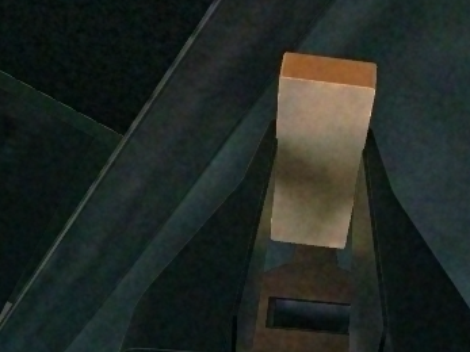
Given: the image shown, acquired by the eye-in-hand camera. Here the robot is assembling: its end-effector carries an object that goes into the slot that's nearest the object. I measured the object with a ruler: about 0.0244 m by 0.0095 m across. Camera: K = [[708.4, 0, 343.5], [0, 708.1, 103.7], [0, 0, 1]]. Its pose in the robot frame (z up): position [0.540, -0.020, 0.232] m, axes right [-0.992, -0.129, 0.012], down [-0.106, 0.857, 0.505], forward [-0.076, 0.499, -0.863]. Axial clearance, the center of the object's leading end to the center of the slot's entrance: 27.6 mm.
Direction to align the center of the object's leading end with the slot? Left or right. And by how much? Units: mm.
right, 5.6 mm

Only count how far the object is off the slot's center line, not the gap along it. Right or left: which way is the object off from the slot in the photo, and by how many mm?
Left, 5.6 mm

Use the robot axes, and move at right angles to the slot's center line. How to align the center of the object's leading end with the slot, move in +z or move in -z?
+z

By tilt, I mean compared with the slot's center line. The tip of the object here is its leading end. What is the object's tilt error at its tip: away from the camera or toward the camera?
The tip is off by 16° away from the camera.

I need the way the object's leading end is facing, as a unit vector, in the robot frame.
[-0.02, 0.96, -0.28]

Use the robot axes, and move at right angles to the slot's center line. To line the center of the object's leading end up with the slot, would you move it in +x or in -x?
-x

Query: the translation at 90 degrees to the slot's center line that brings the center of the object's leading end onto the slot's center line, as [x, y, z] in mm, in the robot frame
[-4.8, 0.0, 10.2]

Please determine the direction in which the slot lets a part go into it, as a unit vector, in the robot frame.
[0.00, 1.00, 0.00]

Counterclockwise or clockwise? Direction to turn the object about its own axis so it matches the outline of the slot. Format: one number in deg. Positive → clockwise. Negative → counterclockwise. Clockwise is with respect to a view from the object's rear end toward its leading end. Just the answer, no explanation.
-2

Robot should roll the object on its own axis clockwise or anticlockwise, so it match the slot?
anticlockwise

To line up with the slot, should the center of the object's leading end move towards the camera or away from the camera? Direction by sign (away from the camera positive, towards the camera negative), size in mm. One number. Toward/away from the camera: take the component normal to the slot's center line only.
-9.8

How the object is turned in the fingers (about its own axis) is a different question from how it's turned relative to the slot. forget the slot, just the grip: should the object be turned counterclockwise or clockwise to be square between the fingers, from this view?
counterclockwise

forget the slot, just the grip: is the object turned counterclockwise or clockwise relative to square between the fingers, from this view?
clockwise
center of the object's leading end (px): (308, 232)
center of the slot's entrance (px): (313, 315)
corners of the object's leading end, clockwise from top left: (274, 216), (346, 224), (344, 249), (270, 240)
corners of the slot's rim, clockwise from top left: (275, 299), (352, 306), (353, 333), (272, 326)
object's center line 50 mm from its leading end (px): (321, 134)
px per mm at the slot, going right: 2.9
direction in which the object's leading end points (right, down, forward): [-0.10, 0.68, 0.72]
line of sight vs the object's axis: 33 degrees
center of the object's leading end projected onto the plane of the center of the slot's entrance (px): (300, 292)
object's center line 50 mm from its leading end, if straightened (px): (326, 103)
